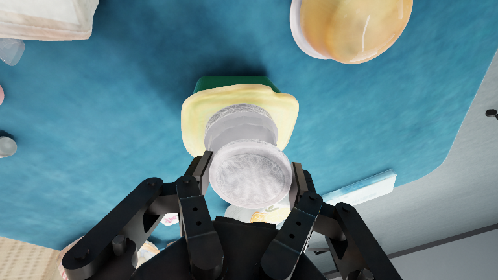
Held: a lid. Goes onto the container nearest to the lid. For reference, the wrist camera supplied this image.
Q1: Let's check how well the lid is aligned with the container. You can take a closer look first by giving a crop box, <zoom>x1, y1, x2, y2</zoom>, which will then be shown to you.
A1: <zoom>160, 100, 300, 240</zoom>
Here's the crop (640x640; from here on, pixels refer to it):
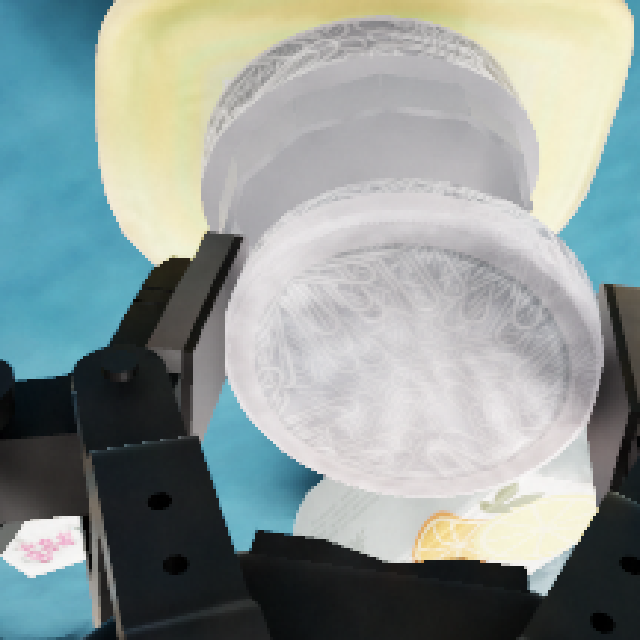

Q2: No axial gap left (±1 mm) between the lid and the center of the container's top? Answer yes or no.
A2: No

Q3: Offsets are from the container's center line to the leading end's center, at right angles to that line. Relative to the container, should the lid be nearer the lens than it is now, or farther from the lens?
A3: Nearer

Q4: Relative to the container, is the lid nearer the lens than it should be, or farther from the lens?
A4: Farther

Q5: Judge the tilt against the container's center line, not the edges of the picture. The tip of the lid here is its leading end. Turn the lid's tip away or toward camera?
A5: toward

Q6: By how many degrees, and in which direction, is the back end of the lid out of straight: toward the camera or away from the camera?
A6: 15°, toward the camera
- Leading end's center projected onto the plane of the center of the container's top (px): (397, 249)

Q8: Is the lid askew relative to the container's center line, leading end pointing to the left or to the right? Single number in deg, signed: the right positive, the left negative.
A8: 12

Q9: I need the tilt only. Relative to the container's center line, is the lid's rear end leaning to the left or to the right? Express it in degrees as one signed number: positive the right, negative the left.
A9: -12
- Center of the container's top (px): (381, 223)
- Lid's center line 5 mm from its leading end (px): (412, 351)
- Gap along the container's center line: 18.7 mm
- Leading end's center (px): (414, 332)
